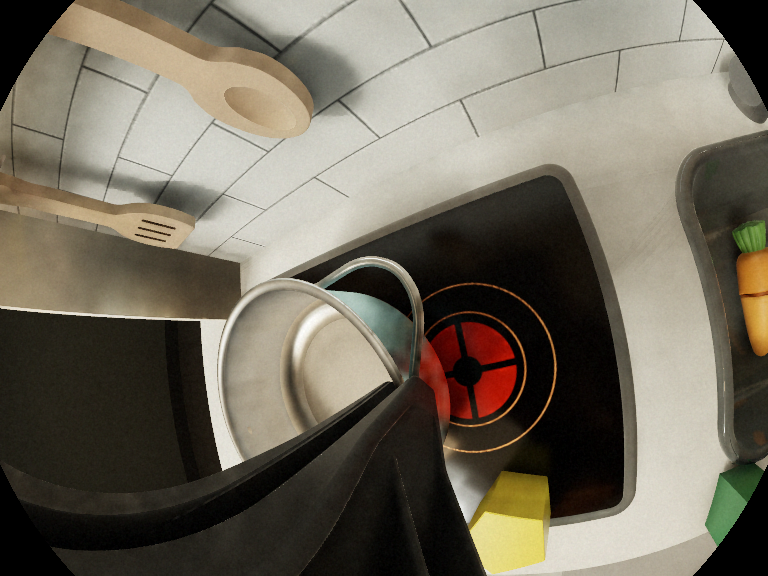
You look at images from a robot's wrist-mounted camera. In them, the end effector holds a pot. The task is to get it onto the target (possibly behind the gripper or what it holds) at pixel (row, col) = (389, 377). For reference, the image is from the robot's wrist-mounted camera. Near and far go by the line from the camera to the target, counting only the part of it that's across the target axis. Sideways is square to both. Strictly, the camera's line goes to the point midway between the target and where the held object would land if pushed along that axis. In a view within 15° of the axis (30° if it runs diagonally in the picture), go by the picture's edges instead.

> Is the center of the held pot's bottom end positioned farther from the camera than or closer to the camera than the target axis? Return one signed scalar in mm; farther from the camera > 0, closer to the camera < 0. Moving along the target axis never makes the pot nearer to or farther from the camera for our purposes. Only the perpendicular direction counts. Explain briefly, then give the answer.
Leading end at (357, 392), target at (377, 389)
Gap along the axis ≈ 17.3 mm
Pushed straight on, it lands at (374, 387)
Its miss has a component of 2.1 px farther from the camera
Scale that way ≈ 1.37 px/mm
Offset = 2.1 / 1.37 = 1.5 mm
Final answer: 1.5
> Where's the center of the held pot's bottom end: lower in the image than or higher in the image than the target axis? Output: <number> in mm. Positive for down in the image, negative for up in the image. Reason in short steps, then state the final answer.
Leading end at (357, 392), target at (377, 389)
Gap along the axis ≈ 17.3 mm
Pushed straight on, it lands at (374, 387)
Its miss has a component of 2.8 px up in the image
Scale that way ≈ 1.64 px/mm
Offset = 2.8 / 1.64 = 1.7 mm
Final answer: -1.7
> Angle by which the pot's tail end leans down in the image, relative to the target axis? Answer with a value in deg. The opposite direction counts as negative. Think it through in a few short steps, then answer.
Leading end at (357, 392)
50 mm back along its center line: (290, 422)
If it were straight, that would be at (288, 410)
The difference has a component of 12.4 px down in the image
At about 2.31 px/mm, that's 12.4 / 2.31 = 5.4 mm
Its tail end leans asin(5.4 / 50) = 6° that way, so its leading end points up in the image
Final answer: 6
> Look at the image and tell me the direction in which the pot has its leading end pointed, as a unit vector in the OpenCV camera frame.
[0.50, 0.02, 0.87]
